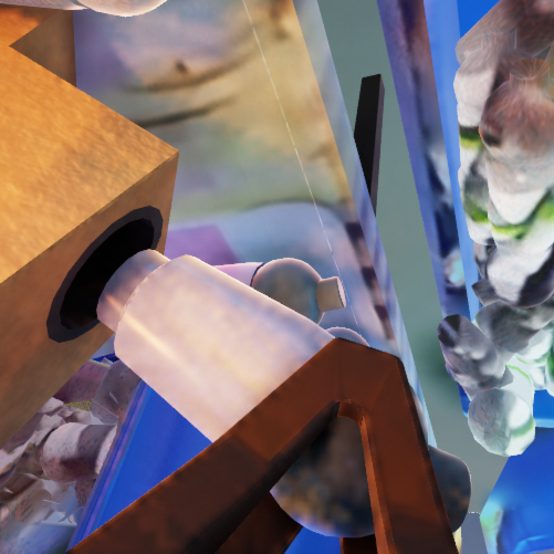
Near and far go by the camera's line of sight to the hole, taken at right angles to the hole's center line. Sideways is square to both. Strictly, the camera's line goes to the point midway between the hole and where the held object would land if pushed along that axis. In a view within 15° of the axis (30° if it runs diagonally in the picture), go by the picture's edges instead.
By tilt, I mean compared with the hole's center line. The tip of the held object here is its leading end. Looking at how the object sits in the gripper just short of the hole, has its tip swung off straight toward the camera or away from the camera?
Its tip has swung 8° away from the camera.
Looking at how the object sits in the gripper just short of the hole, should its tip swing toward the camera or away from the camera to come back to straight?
Its tip should swing 8° toward the camera.
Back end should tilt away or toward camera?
away
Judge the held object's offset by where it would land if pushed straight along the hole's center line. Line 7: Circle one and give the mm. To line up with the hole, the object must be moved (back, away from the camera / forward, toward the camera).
Back, away from the camera, 3.0 mm
